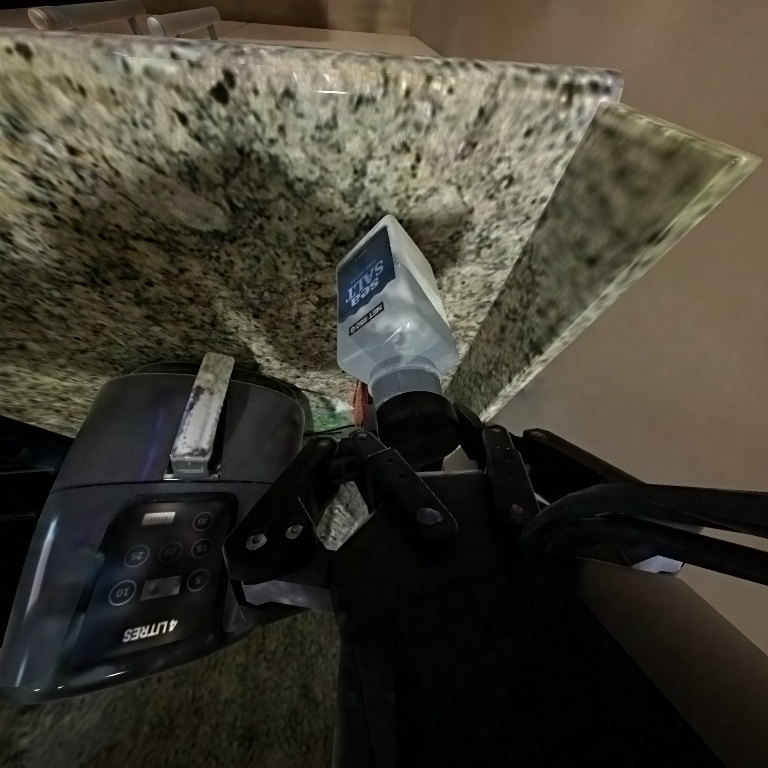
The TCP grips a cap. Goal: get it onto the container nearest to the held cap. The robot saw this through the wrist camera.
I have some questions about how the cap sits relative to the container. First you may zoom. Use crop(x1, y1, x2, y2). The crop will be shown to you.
crop(340, 340, 500, 500)
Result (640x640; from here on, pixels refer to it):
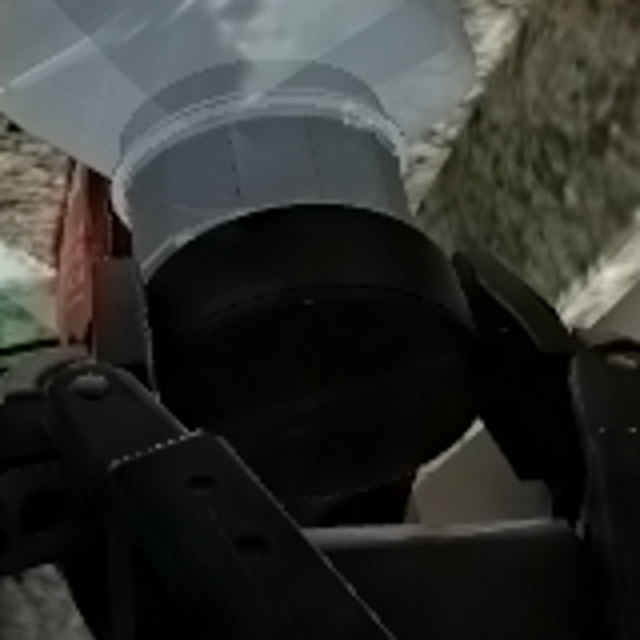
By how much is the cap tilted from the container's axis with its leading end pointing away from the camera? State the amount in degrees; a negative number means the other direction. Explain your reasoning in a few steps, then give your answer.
If it were straight, the cap would be seen about 68° from end-on
It's seen about 52° from end-on
Its tail end leans 68 - 52 = 16° closer to the camera, so its leading end points farther from the camera
So: 16
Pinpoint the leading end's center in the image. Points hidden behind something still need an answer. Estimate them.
(296, 317)
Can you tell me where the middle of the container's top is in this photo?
(275, 271)
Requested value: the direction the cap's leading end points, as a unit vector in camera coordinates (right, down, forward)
[-0.06, -0.68, 0.73]
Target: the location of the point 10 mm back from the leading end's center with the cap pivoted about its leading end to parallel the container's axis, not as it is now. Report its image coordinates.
(306, 373)
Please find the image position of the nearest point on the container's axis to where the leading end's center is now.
(284, 319)
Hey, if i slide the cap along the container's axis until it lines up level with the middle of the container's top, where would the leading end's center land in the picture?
(287, 269)
